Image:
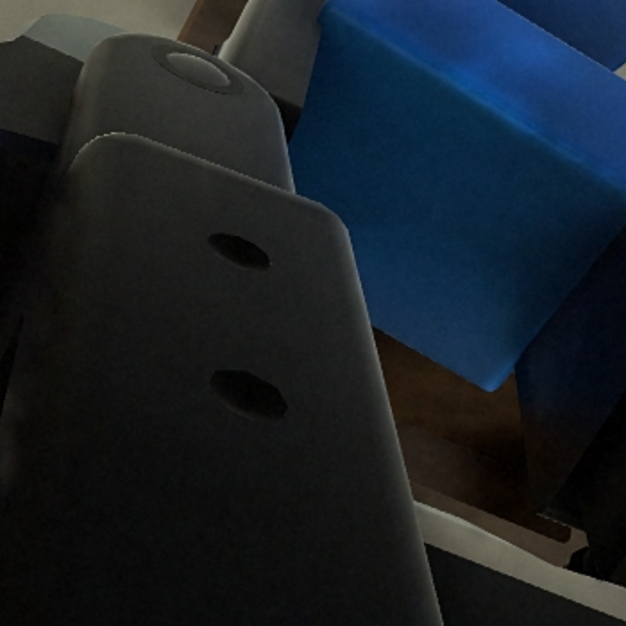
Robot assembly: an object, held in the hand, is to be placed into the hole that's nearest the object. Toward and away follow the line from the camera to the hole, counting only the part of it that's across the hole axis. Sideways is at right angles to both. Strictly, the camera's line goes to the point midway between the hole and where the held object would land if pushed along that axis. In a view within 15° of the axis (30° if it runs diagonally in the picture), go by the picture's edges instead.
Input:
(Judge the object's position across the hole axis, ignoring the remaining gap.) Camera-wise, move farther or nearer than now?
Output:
Nearer
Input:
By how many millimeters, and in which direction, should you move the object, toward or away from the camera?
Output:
2.0 mm toward the camera
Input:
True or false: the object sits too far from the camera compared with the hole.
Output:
True
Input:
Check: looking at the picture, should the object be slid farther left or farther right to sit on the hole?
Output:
Farther right
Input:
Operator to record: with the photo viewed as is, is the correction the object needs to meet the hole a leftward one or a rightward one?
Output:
Rightward
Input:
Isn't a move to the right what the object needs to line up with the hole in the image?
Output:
Yes
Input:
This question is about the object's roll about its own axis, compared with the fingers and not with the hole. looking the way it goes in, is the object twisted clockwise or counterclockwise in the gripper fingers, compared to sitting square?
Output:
clockwise
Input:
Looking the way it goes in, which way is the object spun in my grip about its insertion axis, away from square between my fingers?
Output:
Clockwise
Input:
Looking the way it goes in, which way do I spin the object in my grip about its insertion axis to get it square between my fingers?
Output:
Counterclockwise
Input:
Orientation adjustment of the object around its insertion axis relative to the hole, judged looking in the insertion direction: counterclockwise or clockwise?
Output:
counterclockwise
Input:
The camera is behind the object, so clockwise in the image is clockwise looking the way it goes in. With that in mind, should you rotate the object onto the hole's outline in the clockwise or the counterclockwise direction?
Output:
Rotate it in the counterclockwise direction.
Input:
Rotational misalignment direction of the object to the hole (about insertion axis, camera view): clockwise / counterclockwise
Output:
clockwise
